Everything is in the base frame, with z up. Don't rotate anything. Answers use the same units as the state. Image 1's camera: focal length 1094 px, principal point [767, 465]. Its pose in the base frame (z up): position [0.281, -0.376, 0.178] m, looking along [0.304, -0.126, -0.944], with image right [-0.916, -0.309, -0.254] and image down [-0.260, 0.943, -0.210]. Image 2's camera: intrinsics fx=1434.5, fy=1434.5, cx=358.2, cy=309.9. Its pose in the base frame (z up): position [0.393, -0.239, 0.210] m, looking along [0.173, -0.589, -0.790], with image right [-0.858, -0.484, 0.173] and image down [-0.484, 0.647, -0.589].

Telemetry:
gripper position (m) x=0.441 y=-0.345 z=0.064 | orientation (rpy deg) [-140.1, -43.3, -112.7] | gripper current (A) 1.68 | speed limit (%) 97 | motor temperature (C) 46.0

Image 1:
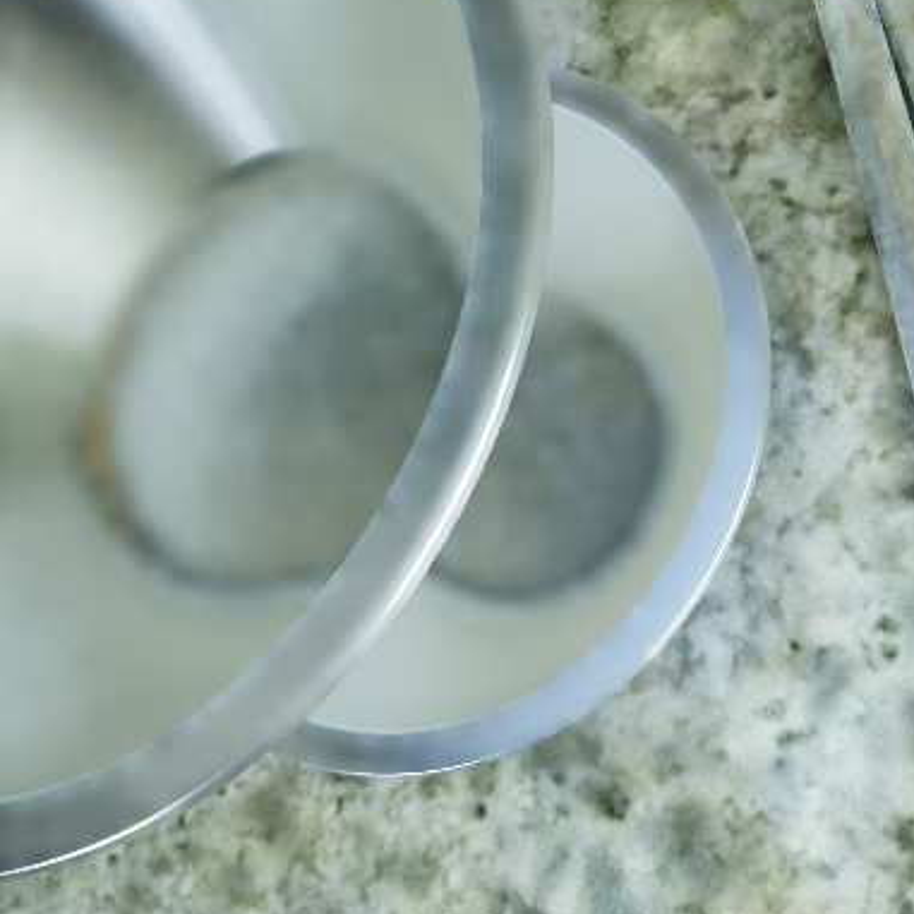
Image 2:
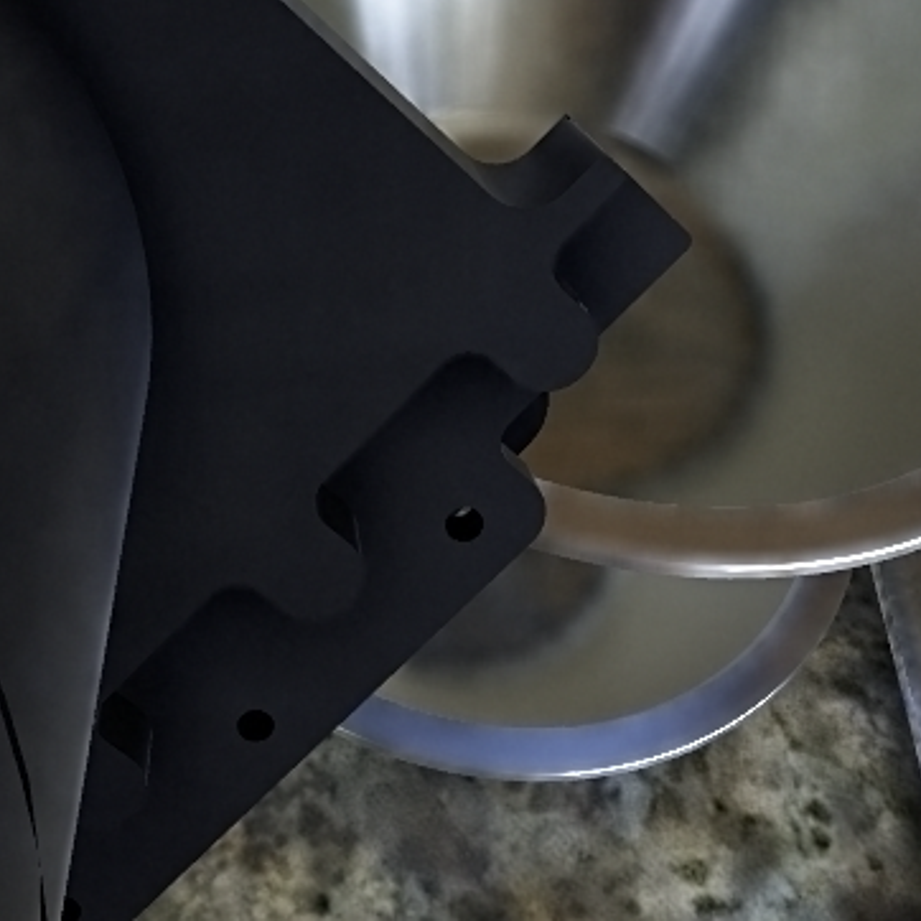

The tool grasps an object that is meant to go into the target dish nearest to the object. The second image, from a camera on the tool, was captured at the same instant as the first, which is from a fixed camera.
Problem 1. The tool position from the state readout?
x=0.441 y=-0.345 z=0.064
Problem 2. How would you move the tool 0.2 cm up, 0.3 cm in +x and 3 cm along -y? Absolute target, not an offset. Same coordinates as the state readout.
x=0.444 y=-0.375 z=0.066
